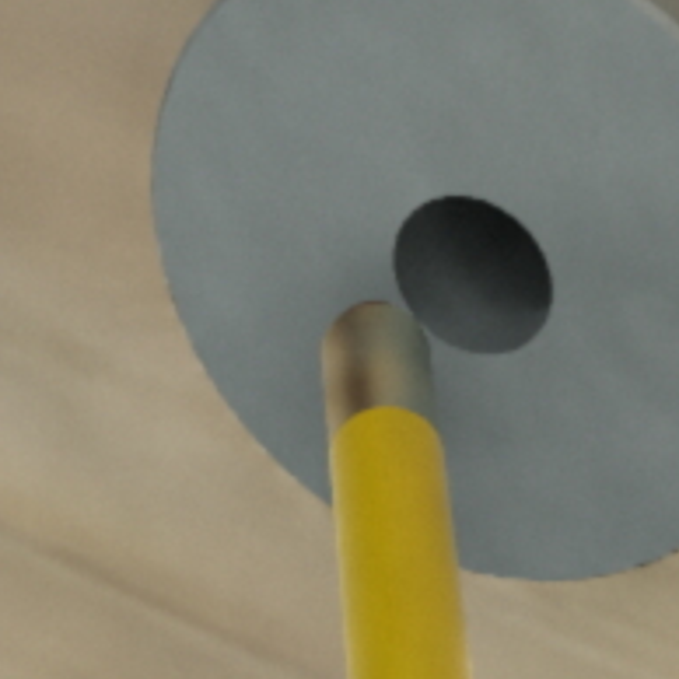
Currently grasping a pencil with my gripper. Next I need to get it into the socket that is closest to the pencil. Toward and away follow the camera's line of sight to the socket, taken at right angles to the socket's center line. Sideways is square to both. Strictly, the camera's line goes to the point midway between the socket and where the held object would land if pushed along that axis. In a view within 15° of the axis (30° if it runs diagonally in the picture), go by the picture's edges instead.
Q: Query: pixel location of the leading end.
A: (374,337)
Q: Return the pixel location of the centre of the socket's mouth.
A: (472,276)
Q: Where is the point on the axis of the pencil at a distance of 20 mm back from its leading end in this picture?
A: (391,500)
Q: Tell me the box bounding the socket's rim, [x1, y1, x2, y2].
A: [393, 196, 551, 354]
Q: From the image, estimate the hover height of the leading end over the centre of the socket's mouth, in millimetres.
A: 13
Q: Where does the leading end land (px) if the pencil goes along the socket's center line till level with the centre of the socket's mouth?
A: (446,245)
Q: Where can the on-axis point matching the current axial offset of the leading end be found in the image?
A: (401,370)
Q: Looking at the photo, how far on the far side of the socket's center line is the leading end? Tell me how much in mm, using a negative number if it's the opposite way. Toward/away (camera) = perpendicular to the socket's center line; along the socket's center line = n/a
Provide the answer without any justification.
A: -1
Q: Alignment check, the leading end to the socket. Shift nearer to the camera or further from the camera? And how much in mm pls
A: 1 mm further
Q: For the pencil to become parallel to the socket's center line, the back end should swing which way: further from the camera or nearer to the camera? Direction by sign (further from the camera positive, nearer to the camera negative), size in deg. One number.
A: 16
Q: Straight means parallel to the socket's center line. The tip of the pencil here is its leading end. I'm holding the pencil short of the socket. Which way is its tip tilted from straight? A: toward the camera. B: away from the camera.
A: B
